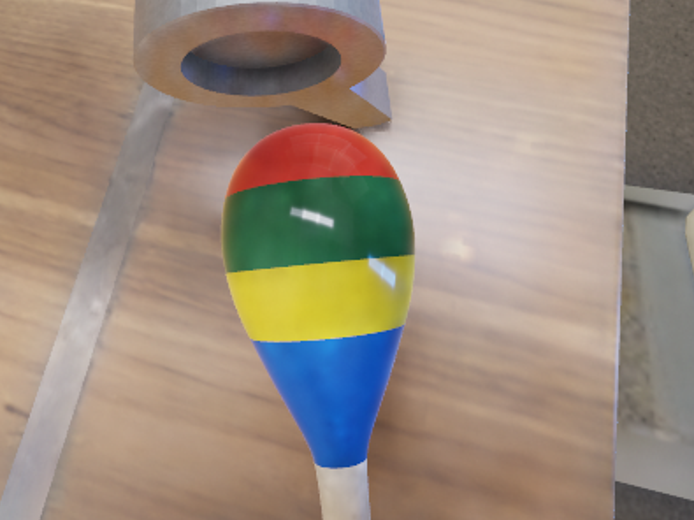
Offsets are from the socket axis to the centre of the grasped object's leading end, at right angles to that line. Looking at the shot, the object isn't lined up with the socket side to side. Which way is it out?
Right
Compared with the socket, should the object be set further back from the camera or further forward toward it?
Further forward
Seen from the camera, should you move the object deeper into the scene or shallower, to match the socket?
Shallower
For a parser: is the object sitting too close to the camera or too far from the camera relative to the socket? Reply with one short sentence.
It is too far from the camera.
